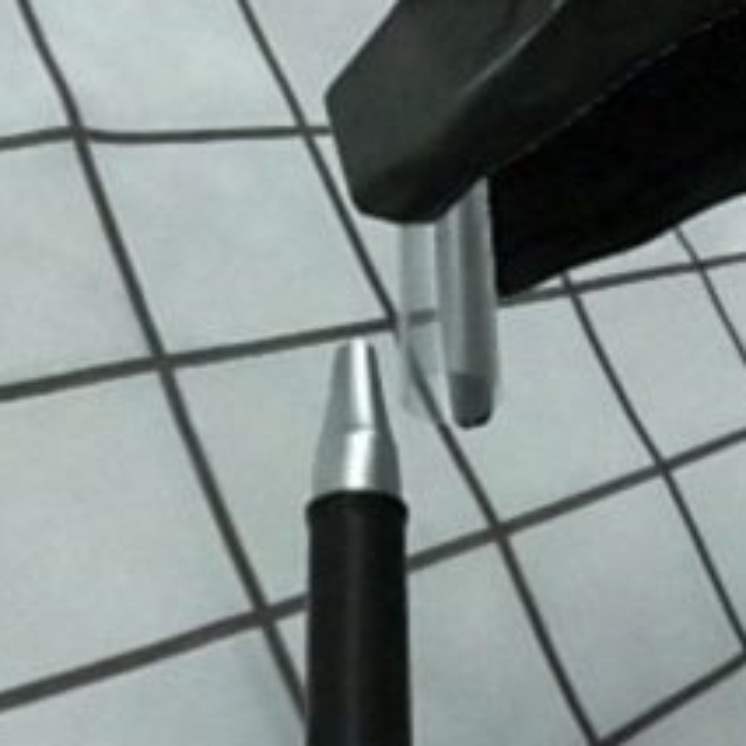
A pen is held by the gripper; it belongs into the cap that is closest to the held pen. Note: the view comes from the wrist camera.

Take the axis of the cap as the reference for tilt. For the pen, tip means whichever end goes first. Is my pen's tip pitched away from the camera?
No.
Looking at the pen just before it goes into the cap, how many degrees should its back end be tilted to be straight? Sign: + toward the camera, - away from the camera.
+3°
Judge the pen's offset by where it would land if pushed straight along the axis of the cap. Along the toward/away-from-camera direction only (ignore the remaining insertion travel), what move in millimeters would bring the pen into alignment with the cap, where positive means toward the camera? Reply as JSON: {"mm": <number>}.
{"mm": -10}
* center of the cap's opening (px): (452, 399)
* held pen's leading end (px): (355, 348)
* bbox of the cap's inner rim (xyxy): [404, 373, 499, 423]
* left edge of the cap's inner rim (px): (404, 401)
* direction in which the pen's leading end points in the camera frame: [-0.01, -0.85, 0.53]
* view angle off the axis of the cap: 59°
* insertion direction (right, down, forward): [-0.01, -0.82, 0.58]
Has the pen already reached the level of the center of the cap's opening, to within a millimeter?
yes
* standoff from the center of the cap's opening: 0 mm
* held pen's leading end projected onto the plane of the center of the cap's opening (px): (355, 344)
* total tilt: 3°
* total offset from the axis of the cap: 13 mm
